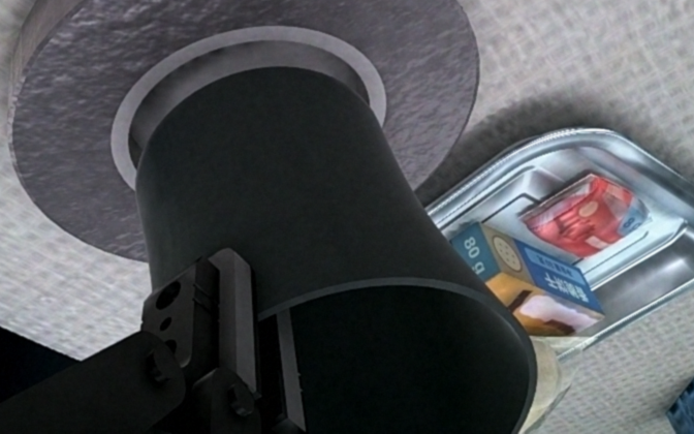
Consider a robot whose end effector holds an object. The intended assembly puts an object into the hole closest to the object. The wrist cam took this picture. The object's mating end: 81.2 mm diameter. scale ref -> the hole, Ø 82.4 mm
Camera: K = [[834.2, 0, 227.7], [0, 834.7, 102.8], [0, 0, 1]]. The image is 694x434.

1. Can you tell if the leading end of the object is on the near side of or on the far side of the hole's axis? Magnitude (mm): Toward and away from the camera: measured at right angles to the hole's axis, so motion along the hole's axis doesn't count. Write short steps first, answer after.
Leading end at (261, 175), hole at (250, 133)
Gap along the axis ≈ 19.4 mm
Pushed straight in, it lands at (250, 130)
Its miss has a component of 2.4 px to the near side
Scale that way ≈ 1.97 px/mm
Offset = 2.4 / 1.97 = 1.2 mm
Answer: 1.2 mm to the near side
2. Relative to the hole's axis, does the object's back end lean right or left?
Right
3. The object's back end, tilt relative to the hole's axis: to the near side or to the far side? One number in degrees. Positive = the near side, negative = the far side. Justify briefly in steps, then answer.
If it were straight, the object would be seen about 52° from end-on
It's seen about 38° from end-on
Its back end leans 52 - 38 = 14° to the near side, so its leading end points to the far side
Answer: 14
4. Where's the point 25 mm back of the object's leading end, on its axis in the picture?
(280, 224)
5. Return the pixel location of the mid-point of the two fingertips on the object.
(222, 317)
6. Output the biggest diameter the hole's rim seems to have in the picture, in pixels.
246
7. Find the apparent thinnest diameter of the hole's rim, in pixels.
163
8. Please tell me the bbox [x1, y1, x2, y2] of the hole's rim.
[128, 40, 369, 209]
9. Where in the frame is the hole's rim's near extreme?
(228, 45)
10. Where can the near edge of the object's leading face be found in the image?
(233, 71)
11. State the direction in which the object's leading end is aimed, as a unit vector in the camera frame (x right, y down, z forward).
[-0.19, -0.51, 0.84]
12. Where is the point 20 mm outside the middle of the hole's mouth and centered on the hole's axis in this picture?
(262, 178)
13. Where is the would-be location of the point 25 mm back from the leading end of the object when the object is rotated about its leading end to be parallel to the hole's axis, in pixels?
(277, 239)
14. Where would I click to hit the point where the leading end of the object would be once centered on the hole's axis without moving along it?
(261, 177)
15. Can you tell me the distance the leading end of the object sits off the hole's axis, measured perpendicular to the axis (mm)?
1.2
